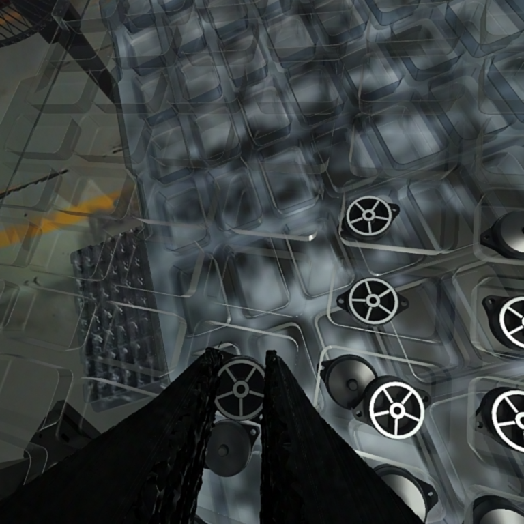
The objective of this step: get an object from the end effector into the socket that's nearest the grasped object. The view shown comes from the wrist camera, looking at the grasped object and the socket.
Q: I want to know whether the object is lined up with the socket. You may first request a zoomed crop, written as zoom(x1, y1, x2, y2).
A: zoom(120, 274, 370, 524)
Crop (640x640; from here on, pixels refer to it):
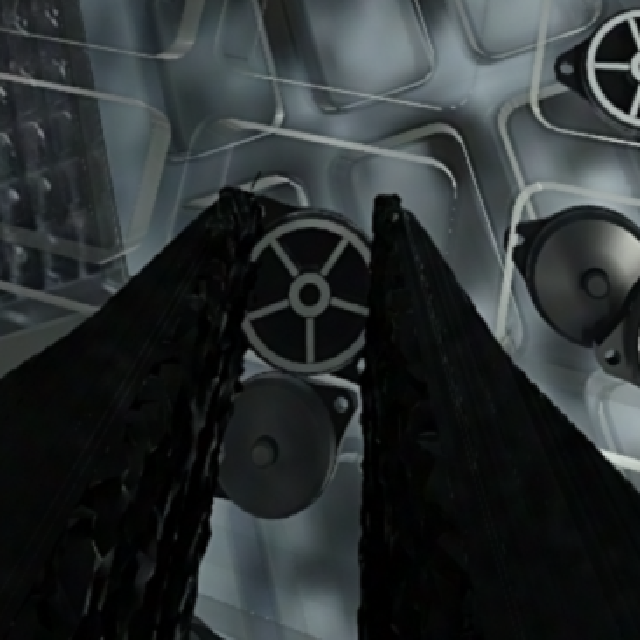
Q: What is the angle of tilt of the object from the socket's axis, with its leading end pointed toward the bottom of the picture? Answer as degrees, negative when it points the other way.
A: -7
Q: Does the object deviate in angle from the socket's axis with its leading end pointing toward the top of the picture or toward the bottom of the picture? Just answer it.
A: up
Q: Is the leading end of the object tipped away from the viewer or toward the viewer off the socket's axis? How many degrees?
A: 14 deg away
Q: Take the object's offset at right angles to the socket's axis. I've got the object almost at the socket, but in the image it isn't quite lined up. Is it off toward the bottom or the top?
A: bottom
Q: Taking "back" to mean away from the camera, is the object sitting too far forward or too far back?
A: too far forward
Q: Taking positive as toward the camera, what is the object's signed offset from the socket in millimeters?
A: +2.7 mm
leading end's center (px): [310, 284]
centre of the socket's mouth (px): [308, 224]
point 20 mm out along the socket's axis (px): [262, 231]
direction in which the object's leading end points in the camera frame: [-0.05, 0.21, 0.98]
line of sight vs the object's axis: 10 deg
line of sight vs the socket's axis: 17 deg
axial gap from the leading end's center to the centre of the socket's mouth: 13.6 mm
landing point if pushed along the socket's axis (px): [336, 273]
